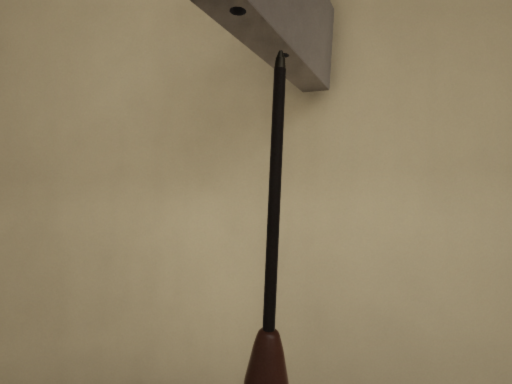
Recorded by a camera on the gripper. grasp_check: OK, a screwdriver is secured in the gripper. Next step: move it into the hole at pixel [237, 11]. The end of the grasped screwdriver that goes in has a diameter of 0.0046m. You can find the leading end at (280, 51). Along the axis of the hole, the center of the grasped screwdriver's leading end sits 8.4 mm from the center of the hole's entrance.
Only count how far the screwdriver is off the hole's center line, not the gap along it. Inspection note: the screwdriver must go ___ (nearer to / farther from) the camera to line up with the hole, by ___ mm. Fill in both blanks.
Nearer to, 10.3 mm
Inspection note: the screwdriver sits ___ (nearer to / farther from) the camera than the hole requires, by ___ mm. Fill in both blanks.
Farther from, 10.3 mm
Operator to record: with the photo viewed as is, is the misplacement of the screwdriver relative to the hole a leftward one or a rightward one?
Rightward
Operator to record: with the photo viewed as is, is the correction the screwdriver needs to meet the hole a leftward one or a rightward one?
Leftward
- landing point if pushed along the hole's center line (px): (281, 28)
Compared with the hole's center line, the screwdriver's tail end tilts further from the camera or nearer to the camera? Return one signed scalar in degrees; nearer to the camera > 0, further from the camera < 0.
+5
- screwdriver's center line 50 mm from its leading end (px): (274, 183)
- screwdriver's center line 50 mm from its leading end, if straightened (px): (274, 183)
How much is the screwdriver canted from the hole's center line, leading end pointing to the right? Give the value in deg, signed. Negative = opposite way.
0
